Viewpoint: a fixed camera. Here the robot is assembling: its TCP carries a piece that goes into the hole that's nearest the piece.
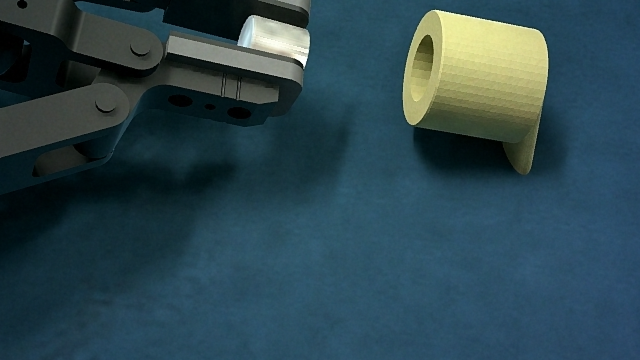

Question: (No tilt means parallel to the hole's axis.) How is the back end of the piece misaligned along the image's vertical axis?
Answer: Tilted up
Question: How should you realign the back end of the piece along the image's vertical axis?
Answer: Tilt it down
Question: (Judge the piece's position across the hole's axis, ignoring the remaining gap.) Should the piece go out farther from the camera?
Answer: No
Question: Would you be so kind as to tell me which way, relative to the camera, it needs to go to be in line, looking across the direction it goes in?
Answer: Toward the camera
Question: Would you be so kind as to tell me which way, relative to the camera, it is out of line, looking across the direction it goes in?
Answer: Away from the camera
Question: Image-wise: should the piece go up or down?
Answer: Up
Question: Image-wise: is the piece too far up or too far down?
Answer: Too far down
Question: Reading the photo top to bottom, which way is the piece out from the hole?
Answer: Toward the bottom
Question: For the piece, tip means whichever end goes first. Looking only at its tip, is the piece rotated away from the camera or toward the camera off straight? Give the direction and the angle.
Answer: Away from the camera, 5°
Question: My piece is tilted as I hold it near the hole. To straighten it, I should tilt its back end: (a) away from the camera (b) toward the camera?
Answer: a
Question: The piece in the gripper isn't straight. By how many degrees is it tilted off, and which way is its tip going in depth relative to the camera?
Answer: 5°, tip away from the camera
